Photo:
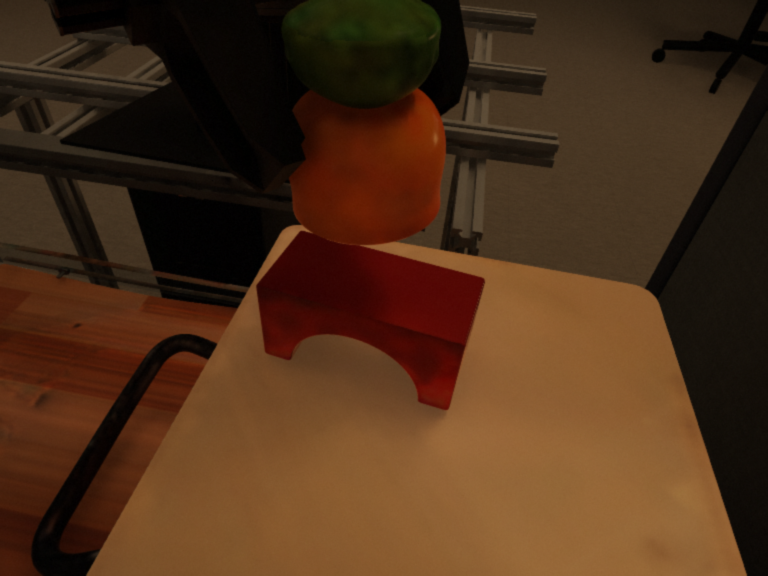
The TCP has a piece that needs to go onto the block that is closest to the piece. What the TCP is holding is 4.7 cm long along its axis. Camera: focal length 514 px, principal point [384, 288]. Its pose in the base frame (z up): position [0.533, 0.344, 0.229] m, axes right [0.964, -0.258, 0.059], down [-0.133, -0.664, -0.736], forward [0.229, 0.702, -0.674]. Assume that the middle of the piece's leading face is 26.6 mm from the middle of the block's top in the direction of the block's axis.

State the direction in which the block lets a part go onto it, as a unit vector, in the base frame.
[0.00, 0.00, -1.00]
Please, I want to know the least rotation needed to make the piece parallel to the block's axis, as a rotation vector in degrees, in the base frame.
[1, 3, 0]
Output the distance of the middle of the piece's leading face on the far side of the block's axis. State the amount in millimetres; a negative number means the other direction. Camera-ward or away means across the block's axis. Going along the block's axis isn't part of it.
-0.4
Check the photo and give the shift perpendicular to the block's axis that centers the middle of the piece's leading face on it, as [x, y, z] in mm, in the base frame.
[2.9, -0.4, 0.0]
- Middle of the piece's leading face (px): [366, 202]
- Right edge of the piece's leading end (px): [440, 202]
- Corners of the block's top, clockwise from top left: [299, 228], [486, 277], [466, 346], [253, 284]
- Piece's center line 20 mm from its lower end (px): [364, 126]
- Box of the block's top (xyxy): [253, 228, 486, 346]
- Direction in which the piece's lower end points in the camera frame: [0.00, 0.74, 0.68]
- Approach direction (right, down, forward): [-0.06, 0.74, 0.67]
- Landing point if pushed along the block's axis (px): [363, 281]
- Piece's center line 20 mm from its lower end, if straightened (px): [370, 126]
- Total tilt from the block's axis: 4°
